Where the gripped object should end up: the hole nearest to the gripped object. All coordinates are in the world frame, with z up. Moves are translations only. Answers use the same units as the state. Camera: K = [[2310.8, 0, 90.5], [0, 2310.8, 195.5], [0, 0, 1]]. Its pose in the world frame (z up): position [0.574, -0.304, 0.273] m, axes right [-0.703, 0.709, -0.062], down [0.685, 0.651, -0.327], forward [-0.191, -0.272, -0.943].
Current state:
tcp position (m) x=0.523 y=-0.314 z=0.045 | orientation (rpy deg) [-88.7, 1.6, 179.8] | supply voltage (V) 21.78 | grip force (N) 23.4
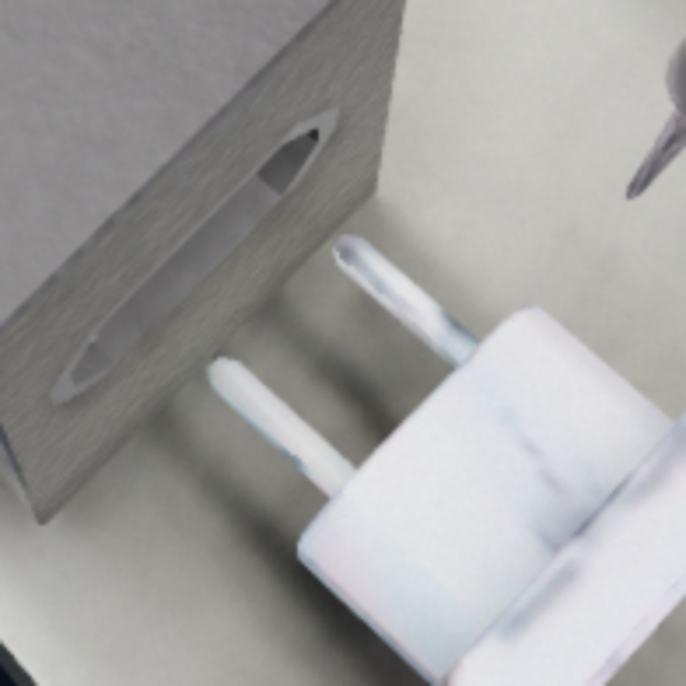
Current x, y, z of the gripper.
x=0.523 y=-0.314 z=0.045
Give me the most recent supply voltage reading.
21.78 V
